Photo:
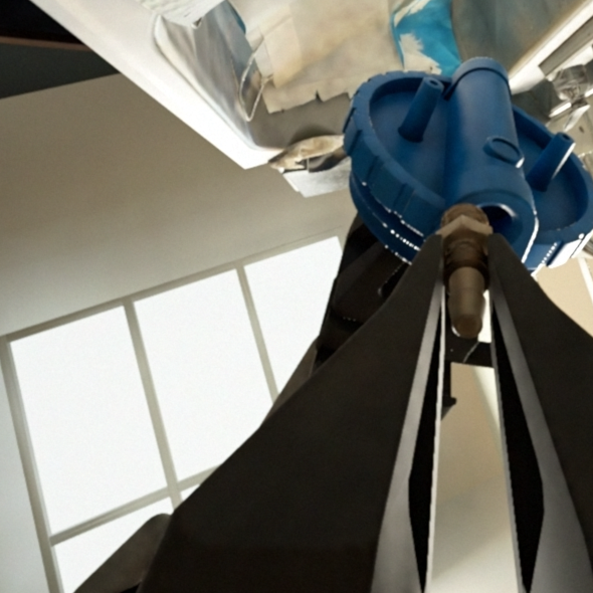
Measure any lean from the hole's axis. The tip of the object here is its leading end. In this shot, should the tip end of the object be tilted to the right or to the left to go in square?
It should be tilted to the right.
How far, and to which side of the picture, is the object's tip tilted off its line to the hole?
2° to the left
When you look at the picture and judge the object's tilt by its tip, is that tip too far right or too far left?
The tip is too far left.
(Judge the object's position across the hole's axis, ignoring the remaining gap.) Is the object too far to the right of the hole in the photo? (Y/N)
N
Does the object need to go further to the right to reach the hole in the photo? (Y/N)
Y
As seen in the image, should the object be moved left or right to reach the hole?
Right
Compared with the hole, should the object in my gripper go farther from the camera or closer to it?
It should go farther from the camera.
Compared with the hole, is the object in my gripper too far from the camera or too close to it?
It's too close to the camera.
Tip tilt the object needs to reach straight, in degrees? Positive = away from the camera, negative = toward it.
-14°
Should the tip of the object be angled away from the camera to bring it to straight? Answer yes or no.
no
